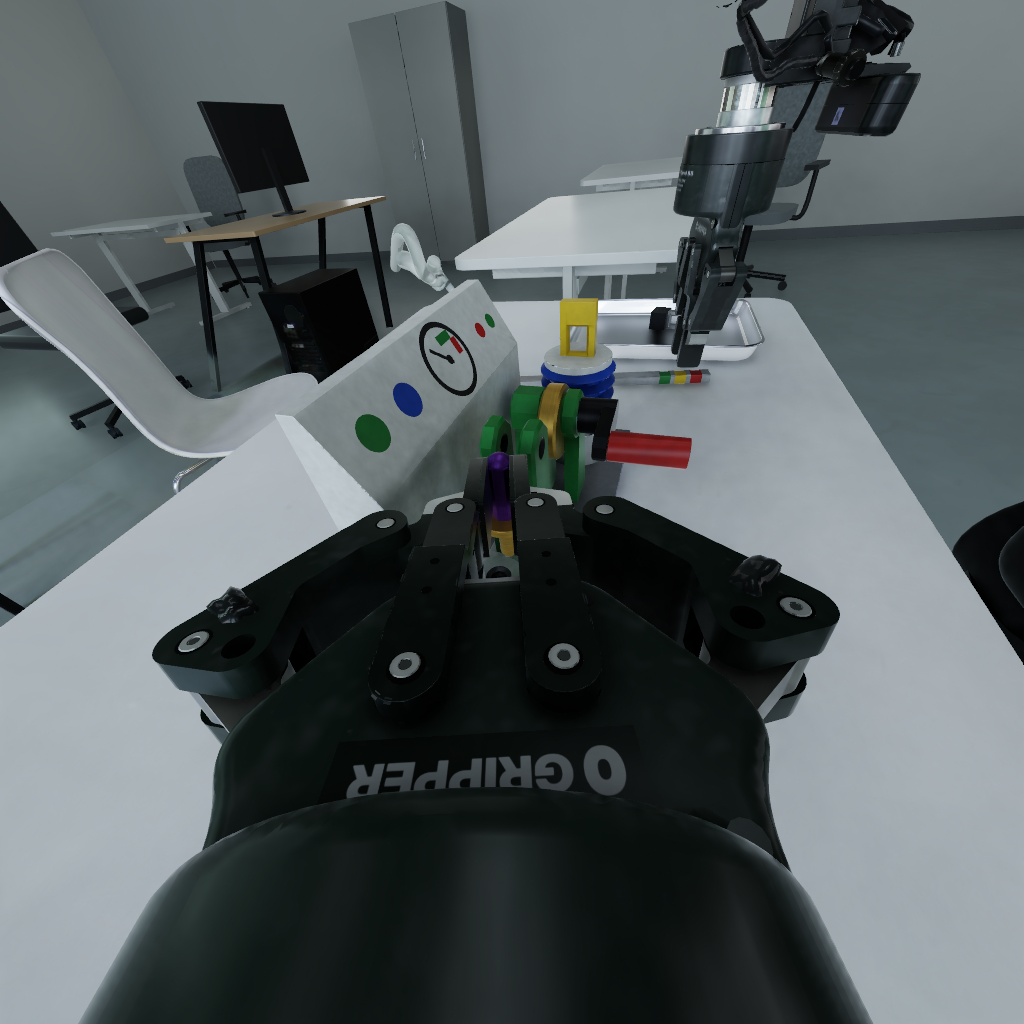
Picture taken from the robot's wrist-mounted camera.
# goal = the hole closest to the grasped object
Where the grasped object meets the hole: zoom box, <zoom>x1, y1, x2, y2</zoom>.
<zoom>460, 500, 570, 610</zoom>
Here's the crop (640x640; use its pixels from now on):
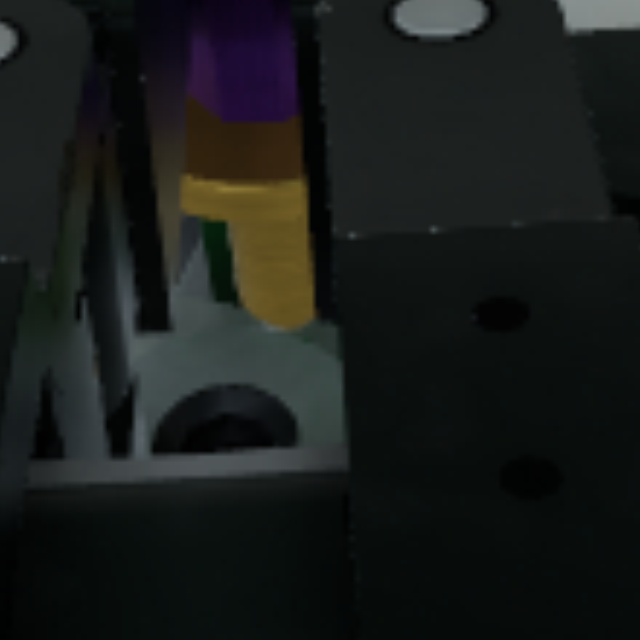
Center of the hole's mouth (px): (225, 442)
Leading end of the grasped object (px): (289, 307)
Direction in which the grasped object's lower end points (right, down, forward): [0.07, 0.71, 0.70]
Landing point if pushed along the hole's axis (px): (302, 395)

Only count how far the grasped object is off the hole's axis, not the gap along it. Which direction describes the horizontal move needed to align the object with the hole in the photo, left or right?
Left

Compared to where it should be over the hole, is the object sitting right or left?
right

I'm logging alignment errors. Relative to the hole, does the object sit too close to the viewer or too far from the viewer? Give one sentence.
It sits too far from the viewer.

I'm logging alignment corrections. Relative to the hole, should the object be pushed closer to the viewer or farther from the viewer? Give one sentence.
It should be pushed closer to the viewer.

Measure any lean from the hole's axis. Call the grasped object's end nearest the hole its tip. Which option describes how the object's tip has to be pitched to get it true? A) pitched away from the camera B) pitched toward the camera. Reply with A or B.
B

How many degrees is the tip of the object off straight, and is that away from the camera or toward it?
2°, away from the camera
